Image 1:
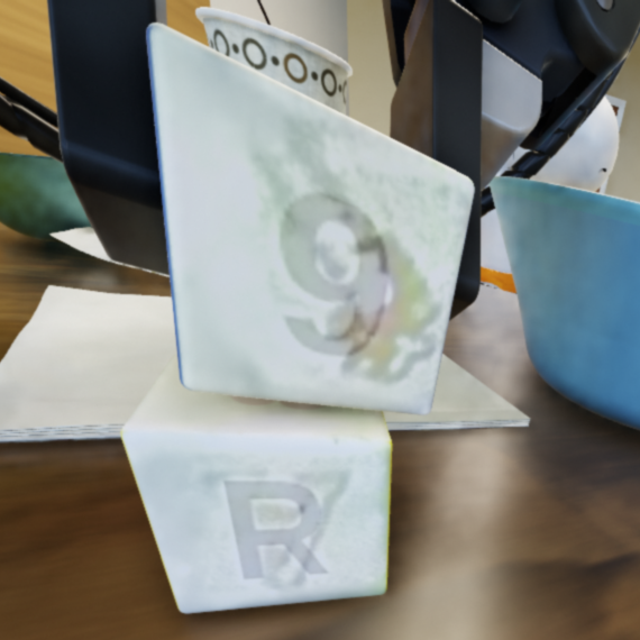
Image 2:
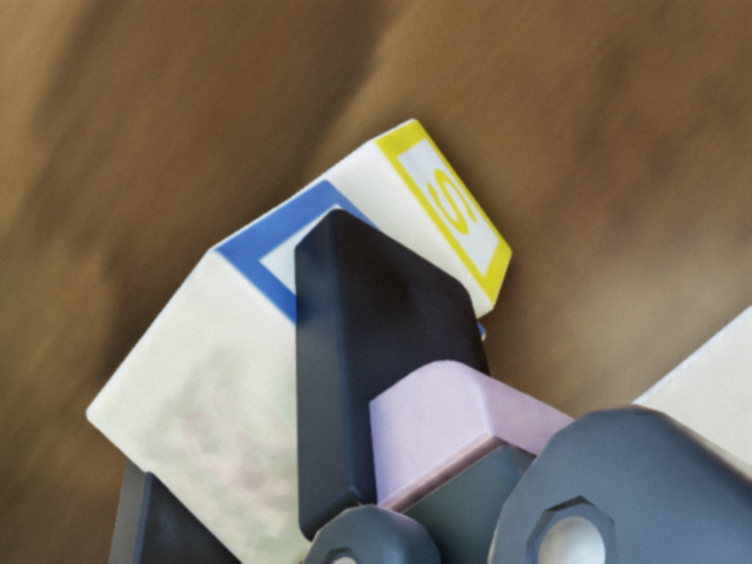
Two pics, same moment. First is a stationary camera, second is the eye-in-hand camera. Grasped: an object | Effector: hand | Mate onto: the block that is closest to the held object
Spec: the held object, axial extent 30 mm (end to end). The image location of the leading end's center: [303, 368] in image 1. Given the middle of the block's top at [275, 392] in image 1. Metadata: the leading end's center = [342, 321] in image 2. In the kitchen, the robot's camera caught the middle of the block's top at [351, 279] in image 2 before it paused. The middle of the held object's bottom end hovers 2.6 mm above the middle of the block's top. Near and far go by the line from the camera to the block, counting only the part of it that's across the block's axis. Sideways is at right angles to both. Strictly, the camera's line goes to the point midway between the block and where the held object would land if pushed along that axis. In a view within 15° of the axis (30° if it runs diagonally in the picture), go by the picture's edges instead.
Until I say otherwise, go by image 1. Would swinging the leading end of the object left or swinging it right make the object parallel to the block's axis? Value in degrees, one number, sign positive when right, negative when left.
7
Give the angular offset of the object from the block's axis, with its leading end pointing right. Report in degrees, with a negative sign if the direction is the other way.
-7
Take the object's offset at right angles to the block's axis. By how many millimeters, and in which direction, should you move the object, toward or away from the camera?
3.6 mm toward the camera
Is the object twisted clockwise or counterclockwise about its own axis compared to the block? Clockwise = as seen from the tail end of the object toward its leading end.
Counterclockwise
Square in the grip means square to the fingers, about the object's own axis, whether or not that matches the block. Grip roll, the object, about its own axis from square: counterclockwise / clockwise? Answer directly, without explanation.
Counterclockwise
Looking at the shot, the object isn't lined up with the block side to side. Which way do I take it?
Left
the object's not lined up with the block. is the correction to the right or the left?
to the left
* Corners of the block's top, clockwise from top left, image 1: [170, 350], [371, 370], [393, 440], [111, 431]
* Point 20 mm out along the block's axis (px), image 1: [252, 231]
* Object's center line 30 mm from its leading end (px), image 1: [315, 120]
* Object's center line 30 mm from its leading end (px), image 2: [242, 433]
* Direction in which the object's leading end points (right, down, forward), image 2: [0.32, -0.36, 0.88]
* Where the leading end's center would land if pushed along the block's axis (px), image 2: [347, 316]
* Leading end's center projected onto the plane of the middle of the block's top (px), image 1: [305, 385]
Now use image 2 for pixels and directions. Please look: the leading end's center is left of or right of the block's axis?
Left
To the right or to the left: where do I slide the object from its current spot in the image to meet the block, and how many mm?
To the right, 0.7 mm
